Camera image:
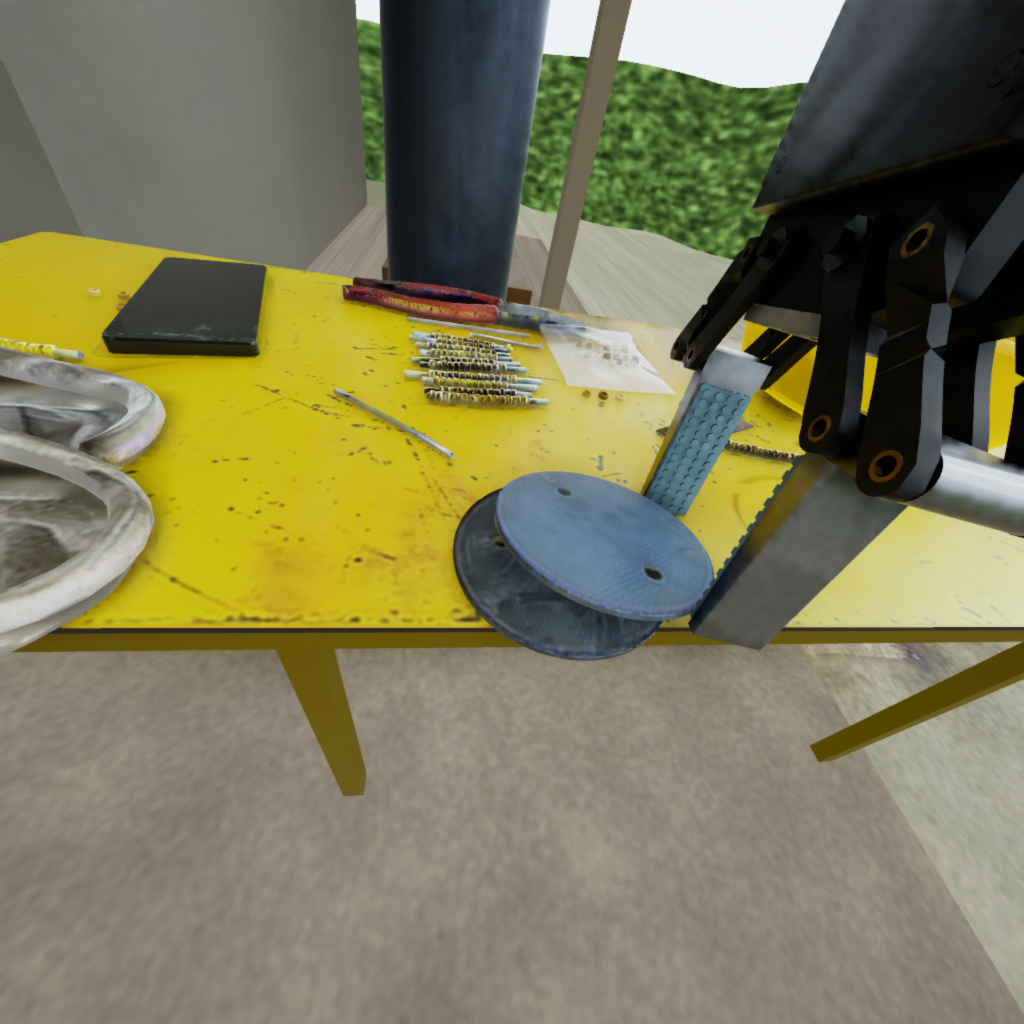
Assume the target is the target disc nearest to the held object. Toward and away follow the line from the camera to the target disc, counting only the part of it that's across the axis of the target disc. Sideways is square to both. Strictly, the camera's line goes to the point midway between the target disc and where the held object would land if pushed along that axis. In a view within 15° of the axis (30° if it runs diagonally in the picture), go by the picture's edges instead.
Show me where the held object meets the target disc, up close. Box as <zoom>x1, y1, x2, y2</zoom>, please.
<zoom>330, 310, 830, 810</zoom>
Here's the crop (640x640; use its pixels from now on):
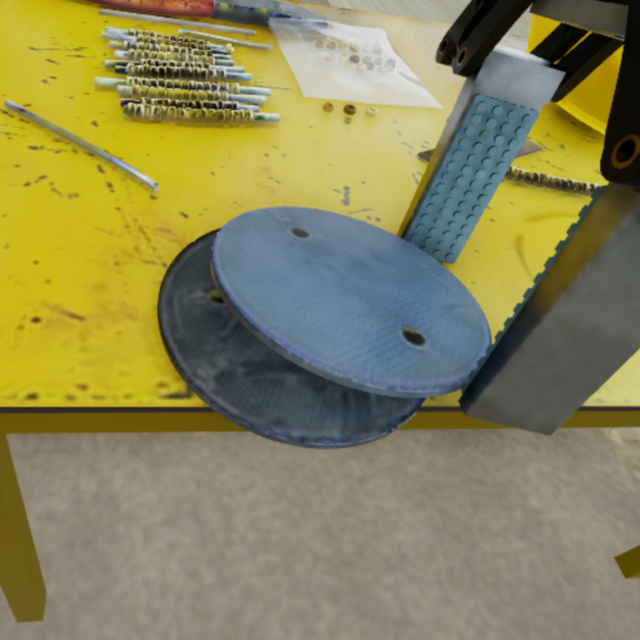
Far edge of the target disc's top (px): (335, 234)
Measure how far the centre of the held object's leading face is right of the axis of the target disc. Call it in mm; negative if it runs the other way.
+10.6
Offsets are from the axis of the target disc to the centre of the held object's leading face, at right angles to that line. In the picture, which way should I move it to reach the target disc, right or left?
left
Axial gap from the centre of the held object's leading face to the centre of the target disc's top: 9.5 mm
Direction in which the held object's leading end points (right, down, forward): [-0.23, 0.81, 0.54]
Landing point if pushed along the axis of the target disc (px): (338, 305)
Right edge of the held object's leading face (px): (488, 344)
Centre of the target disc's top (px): (299, 311)
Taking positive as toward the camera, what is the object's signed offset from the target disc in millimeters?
-9.7 mm
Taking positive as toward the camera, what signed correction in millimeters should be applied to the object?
+9.7 mm
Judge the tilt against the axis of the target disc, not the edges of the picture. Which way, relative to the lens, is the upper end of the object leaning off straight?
Away from the lens
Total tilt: 10 degrees
